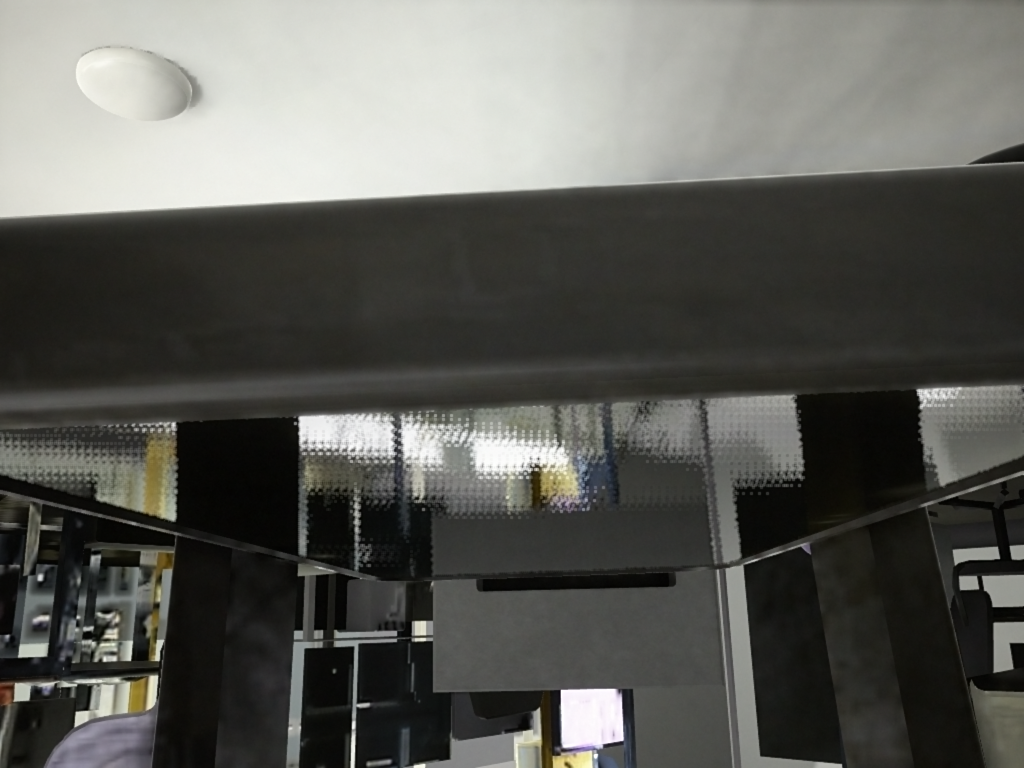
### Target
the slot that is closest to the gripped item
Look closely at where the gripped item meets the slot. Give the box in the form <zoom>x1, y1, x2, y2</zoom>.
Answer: <zoom>300, 190, 840, 730</zoom>
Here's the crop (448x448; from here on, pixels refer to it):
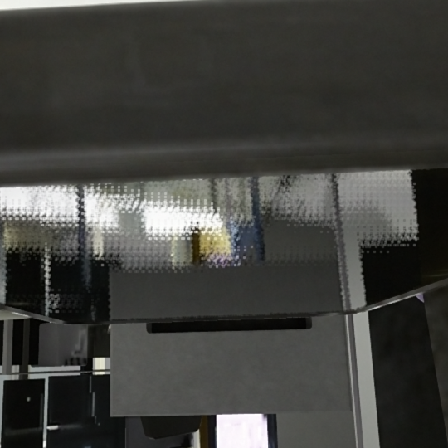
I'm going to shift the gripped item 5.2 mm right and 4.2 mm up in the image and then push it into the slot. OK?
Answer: Yes. It's already straight, so go ahead.
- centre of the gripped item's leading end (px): [208, 299]
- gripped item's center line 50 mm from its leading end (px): [205, 274]
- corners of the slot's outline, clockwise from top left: [146, 304], [310, 299], [312, 329], [146, 333]
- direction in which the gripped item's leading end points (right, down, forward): [0.05, 0.27, 0.96]
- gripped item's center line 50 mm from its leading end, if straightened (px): [200, 275]
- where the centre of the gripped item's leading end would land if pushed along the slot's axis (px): [216, 326]
